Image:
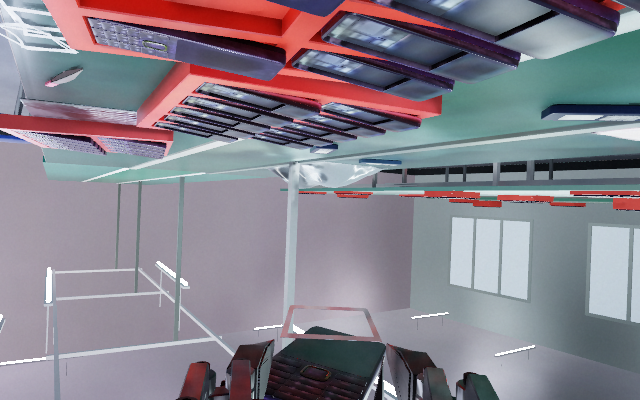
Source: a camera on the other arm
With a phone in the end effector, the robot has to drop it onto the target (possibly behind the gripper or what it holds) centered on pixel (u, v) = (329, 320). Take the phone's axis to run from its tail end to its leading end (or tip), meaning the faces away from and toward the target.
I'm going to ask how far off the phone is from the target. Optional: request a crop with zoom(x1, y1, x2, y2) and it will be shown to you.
zoom(180, 140, 440, 400)
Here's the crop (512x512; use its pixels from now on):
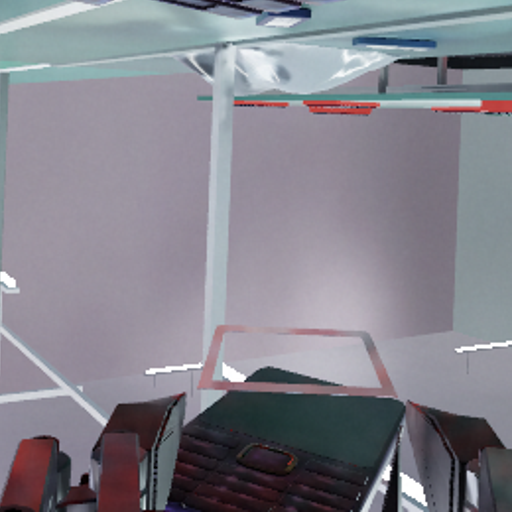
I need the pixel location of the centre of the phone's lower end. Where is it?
(290, 430)
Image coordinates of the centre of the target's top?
(294, 356)
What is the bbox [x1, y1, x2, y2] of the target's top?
[195, 324, 399, 398]
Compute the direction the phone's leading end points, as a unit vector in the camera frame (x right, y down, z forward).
[0.18, -0.98, 0.00]
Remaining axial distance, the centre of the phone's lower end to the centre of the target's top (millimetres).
21.1 mm
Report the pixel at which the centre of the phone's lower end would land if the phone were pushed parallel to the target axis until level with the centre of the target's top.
(293, 355)
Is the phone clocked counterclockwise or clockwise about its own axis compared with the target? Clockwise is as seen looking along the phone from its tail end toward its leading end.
Counterclockwise
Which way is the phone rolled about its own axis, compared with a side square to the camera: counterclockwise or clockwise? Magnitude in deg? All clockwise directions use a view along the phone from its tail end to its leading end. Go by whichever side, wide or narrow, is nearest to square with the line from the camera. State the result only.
Counterclockwise, 11°
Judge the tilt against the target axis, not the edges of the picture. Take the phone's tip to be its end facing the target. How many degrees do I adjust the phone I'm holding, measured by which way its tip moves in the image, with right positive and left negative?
-8°
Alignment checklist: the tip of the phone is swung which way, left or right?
right
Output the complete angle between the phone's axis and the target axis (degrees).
8°
